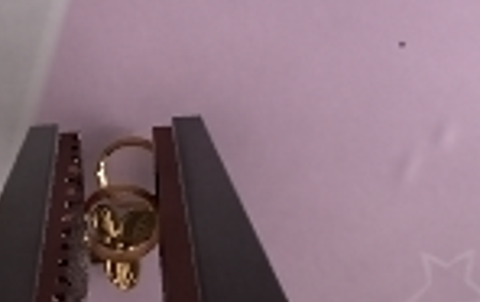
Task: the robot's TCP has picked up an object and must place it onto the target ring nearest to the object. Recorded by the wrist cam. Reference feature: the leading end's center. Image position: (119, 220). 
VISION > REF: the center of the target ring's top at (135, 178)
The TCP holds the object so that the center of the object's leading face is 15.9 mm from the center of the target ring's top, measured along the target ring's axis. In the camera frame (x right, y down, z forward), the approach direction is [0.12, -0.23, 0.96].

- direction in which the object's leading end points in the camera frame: [-0.03, -0.28, 0.96]
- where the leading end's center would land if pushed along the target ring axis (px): (133, 178)
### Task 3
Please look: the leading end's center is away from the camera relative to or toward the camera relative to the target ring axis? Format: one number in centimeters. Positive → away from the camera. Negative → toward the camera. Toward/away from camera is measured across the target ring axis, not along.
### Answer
0.02
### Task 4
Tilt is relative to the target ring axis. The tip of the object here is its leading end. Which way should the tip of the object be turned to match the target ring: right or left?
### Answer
Right
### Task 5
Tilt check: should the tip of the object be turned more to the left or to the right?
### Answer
right
